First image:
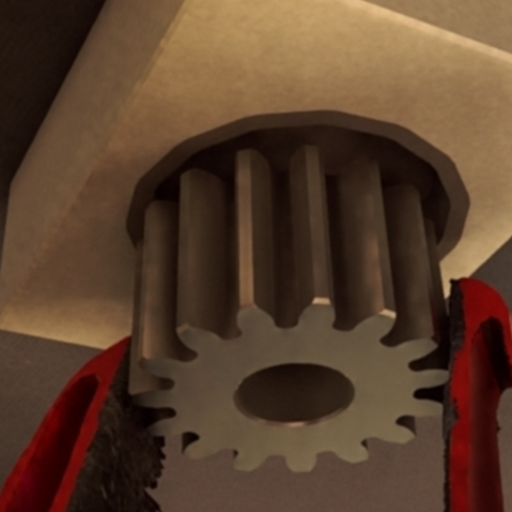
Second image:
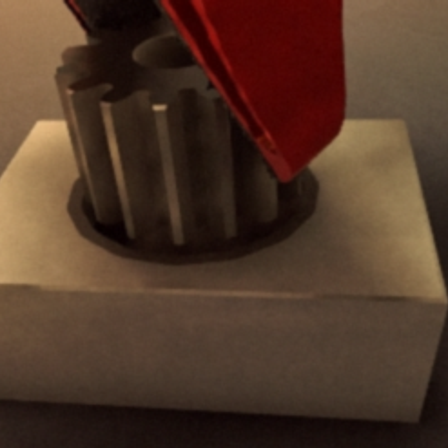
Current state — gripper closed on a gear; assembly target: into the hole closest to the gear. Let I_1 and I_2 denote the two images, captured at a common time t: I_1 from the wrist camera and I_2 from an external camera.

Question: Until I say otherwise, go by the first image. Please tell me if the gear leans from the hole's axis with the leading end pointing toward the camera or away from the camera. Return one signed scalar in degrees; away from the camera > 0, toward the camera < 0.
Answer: +3

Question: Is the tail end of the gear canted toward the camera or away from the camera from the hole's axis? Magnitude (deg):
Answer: 3 degrees toward
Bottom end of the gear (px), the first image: [287, 243]
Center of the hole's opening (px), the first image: [299, 224]
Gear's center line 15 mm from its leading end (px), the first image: [291, 330]
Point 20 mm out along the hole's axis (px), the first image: [307, 343]
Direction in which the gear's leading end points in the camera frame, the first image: [-0.08, -0.75, 0.65]
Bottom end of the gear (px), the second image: [194, 179]
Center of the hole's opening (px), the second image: [192, 189]
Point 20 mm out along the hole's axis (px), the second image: [185, 92]
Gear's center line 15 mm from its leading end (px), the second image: [185, 106]
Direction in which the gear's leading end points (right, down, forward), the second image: [0.10, 0.72, 0.69]
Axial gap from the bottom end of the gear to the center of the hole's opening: 3 mm
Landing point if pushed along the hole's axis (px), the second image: [195, 194]
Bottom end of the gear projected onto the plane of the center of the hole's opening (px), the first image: [285, 224]
